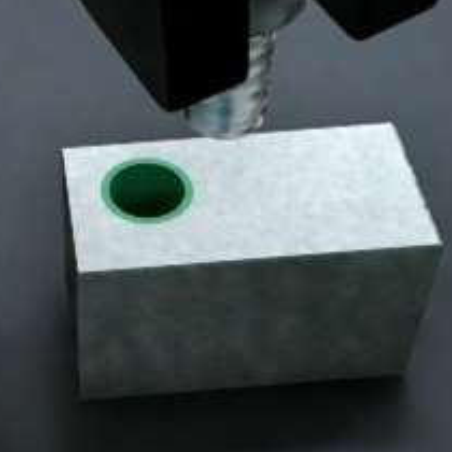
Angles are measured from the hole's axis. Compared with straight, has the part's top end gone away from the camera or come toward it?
Toward
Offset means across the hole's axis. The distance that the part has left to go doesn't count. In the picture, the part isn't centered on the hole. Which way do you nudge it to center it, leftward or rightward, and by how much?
Leftward, 7.3 mm
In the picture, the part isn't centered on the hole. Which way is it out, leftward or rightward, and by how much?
Rightward, 7.3 mm
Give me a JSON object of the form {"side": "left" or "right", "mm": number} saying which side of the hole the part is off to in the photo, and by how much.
{"side": "right", "mm": 7.3}
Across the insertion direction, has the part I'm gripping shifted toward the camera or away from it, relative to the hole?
It has shifted toward the camera.
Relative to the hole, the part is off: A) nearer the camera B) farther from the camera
A
